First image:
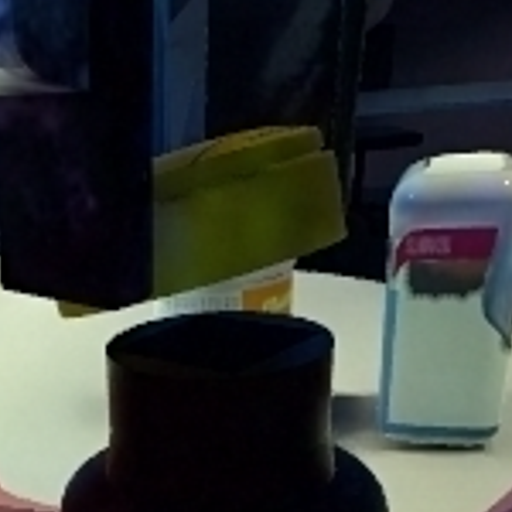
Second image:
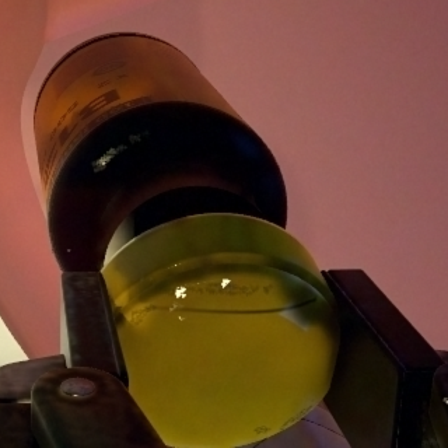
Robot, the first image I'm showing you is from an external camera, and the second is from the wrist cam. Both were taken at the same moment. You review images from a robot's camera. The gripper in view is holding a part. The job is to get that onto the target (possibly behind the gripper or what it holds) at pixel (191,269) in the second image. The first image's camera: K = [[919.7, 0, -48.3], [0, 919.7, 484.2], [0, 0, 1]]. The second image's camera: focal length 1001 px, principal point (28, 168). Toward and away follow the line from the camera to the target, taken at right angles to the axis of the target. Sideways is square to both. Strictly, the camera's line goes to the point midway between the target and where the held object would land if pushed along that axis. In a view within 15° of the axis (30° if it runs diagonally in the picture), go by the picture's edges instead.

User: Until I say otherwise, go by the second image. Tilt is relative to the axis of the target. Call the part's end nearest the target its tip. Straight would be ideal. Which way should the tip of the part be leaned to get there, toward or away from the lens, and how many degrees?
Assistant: Away from the lens, 14.4°
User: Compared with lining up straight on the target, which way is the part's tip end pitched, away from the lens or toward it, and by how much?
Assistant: Toward the lens, 14.4°
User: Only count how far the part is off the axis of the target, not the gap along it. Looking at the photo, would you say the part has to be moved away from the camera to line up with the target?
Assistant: No
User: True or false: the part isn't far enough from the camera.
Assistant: False
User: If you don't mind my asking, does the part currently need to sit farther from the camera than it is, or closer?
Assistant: closer
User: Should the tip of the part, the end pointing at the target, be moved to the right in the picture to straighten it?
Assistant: No
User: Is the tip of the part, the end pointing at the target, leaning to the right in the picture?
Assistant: Yes
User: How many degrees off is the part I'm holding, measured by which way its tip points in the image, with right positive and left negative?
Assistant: 6.1°
